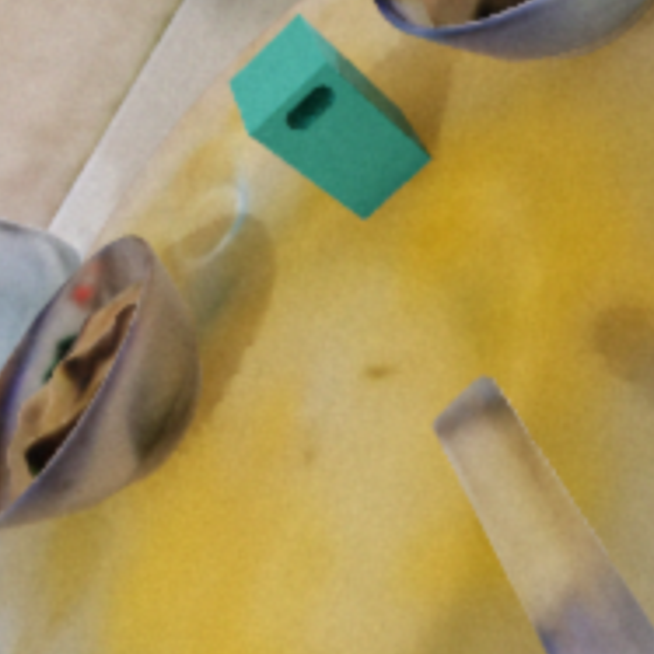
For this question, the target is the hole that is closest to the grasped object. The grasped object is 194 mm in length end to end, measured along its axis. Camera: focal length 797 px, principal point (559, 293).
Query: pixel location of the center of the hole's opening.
(310, 108)
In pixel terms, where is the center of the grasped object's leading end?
(464, 405)
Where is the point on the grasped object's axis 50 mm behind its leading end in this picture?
(562, 576)
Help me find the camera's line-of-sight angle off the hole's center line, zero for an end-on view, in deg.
30°
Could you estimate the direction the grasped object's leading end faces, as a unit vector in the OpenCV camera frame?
[-0.44, -0.50, 0.75]
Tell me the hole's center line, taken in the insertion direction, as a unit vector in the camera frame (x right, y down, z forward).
[-0.44, -0.63, 0.64]
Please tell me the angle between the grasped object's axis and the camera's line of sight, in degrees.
44°
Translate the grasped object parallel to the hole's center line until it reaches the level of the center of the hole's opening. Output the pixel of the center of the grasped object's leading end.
(306, 91)
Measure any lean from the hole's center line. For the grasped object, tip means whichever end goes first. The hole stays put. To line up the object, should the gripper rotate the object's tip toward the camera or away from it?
Rotate the tip 9° toward the camera.
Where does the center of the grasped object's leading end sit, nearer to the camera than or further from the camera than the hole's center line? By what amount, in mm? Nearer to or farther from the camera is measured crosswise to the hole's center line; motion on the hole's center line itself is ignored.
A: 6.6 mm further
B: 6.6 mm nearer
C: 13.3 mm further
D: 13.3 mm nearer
B
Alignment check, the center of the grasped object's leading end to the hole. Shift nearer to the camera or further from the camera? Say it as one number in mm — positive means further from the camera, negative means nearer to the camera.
6.6
